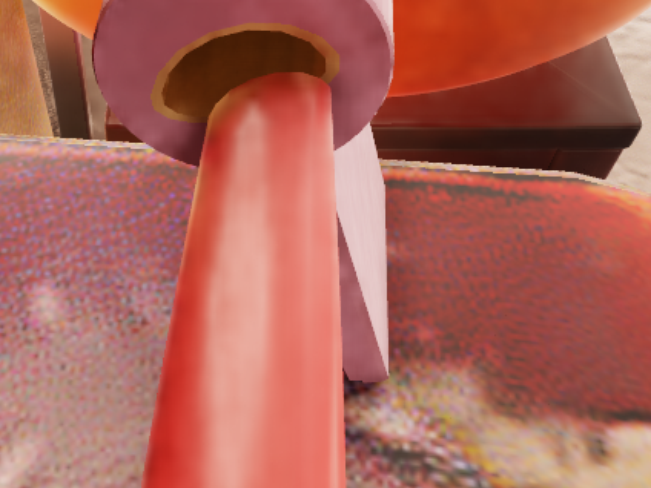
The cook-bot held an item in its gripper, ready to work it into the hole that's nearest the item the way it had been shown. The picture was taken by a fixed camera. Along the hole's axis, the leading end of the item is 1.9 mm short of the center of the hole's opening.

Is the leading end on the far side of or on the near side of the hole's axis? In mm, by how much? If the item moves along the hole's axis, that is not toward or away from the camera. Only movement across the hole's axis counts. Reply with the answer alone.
1 mm to the far side
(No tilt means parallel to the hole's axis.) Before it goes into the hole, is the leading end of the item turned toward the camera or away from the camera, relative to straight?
away
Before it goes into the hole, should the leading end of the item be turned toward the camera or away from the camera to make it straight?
toward
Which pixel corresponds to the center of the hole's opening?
(237, 75)
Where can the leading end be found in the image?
(266, 97)
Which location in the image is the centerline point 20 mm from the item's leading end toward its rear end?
(256, 217)
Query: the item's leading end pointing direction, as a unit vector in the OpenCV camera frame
[0.16, -0.71, 0.69]
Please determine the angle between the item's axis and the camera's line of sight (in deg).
35
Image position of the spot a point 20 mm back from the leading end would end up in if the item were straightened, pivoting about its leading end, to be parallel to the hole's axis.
(254, 238)
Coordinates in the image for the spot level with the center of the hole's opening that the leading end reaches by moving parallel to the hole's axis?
(267, 85)
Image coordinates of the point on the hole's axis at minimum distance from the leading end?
(236, 87)
